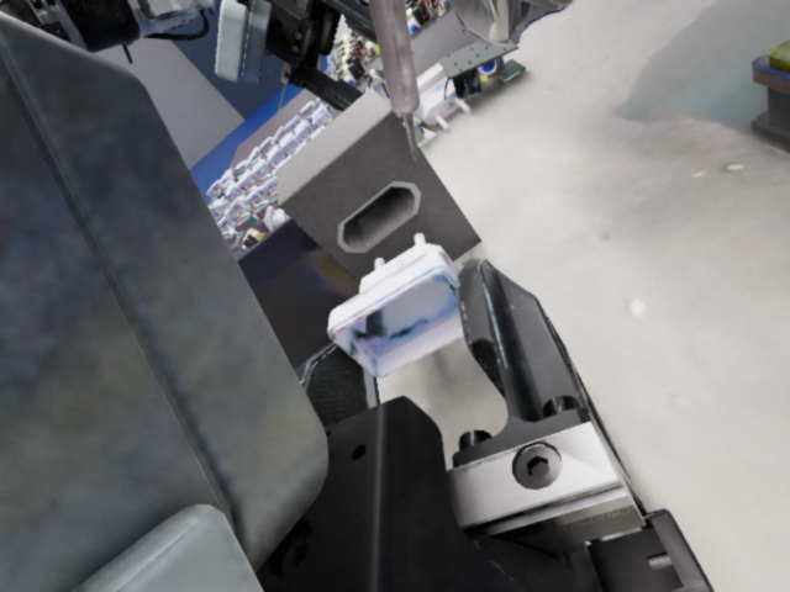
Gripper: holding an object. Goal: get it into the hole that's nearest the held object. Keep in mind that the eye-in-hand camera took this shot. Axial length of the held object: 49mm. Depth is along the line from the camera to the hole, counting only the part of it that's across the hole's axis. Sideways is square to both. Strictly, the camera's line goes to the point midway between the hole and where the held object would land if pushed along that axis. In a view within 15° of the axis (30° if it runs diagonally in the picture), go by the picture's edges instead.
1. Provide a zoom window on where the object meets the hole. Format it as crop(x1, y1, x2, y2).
crop(270, 110, 530, 370)
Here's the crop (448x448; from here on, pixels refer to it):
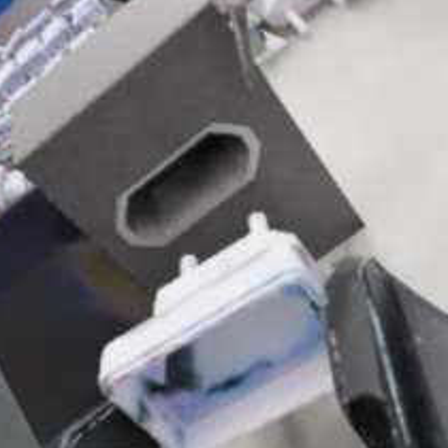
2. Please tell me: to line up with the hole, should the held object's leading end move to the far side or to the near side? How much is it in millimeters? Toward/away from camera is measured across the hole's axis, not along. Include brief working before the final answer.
Leading end at [222, 237], hole at [187, 187]
Gap along the axis ≈ 23.7 mm
Pushed straight in, it lands at [201, 192]
Its miss has a component of 10.3 px to the far side
Scale that way ≈ 3.5 px/mm
Offset = 10.3 / 3.5 = 2.9 mm
Answer: near side, 2.9 mm
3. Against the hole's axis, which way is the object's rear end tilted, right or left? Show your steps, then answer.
Leading end at [222, 237]
30 mm back along its center line: [230, 315]
If it were straight, that would be at [257, 311]
The difference has a component of 26.1 px left
At about 5.08 px/mm, that's 26.1 / 5.08 = 5.1 mm
Its rear end leans asin(5.1 / 30) = 10° that way, so its leading end points right
Answer: left
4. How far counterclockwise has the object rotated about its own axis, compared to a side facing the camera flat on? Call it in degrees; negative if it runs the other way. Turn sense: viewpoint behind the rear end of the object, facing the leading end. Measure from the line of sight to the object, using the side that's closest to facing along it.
30
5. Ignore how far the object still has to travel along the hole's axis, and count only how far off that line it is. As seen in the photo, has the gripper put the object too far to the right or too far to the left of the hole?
It has put it too far to the right.
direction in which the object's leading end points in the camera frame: [-0.05, -0.61, 0.79]
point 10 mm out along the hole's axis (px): [195, 205]
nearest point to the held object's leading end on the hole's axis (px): [207, 232]
